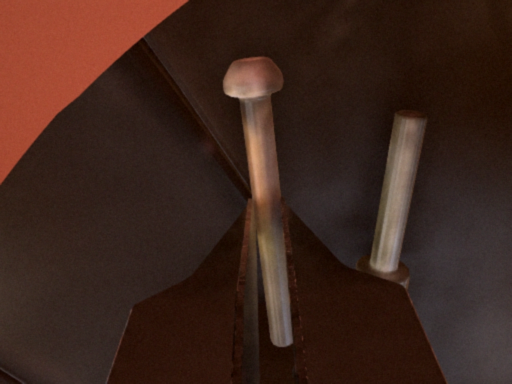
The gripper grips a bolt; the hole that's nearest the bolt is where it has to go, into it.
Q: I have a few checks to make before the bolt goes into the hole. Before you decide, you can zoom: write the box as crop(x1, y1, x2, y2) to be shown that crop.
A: crop(140, 114, 410, 384)
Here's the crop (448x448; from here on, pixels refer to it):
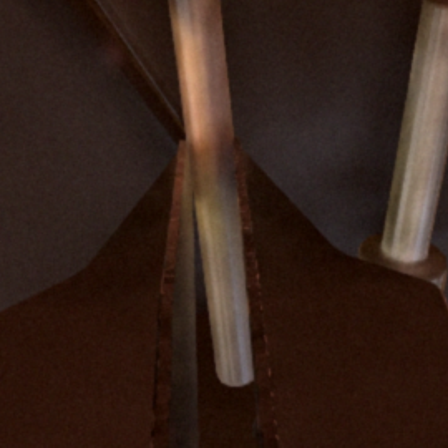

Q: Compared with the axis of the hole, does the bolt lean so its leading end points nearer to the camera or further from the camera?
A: nearer

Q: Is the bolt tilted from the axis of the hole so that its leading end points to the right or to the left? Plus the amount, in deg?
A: 9 degrees right

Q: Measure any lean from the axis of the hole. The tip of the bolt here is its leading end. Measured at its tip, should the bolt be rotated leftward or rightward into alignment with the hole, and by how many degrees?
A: Leftward, 9°

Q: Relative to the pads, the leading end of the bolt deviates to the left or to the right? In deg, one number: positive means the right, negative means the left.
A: 1

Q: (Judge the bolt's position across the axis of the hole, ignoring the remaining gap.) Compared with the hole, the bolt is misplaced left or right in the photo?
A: Left

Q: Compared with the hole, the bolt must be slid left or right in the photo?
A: Right

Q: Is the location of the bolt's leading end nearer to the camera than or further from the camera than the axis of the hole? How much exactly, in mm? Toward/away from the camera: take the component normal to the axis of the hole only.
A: 3 mm nearer

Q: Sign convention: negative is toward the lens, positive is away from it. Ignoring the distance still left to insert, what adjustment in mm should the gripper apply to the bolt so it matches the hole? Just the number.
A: 3

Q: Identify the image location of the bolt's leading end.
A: (237, 374)

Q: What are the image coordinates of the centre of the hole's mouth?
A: (275, 430)

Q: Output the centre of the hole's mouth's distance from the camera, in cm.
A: 10.7 cm

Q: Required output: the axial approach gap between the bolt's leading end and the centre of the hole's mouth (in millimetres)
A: 13

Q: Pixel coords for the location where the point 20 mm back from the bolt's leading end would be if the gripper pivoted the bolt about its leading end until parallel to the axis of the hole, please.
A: (247, 240)

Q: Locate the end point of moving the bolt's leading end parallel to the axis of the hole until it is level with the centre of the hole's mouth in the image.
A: (232, 445)
